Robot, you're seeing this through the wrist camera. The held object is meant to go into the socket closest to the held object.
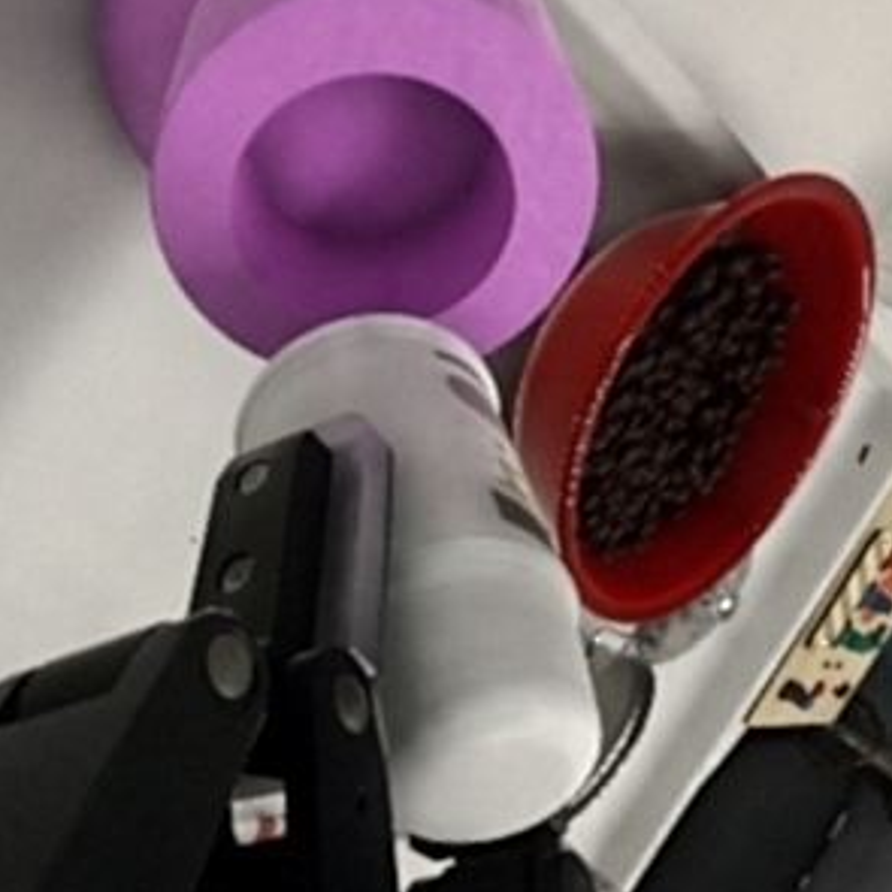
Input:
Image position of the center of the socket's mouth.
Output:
(372, 215)
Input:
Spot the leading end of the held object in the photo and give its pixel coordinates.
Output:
(365, 431)
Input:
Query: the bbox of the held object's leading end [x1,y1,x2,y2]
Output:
[234, 313, 494, 532]
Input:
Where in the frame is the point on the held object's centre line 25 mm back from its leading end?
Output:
(400, 526)
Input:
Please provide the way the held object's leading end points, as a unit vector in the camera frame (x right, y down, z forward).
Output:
[-0.18, -0.60, 0.78]
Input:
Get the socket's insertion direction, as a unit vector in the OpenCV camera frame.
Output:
[0.01, -0.70, 0.71]
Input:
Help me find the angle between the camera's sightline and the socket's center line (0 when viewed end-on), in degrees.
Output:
30°
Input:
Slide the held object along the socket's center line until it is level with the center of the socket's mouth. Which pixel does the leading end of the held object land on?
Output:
(363, 361)
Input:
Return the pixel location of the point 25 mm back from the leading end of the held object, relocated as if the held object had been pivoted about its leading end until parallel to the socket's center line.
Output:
(369, 542)
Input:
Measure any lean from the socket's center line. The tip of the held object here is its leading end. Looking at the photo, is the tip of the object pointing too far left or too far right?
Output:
It's pointing too far left.
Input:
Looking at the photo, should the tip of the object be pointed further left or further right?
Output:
It should be pointed further right.
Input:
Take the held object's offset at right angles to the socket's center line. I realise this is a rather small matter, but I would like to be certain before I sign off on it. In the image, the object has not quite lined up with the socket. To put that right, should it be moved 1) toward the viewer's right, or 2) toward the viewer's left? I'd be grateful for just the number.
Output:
1
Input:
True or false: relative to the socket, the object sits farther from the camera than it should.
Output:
True
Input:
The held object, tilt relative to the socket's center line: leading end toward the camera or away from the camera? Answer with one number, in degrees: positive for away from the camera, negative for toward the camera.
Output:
6
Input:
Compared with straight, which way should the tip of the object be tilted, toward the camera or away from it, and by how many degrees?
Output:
Toward the camera, 6°
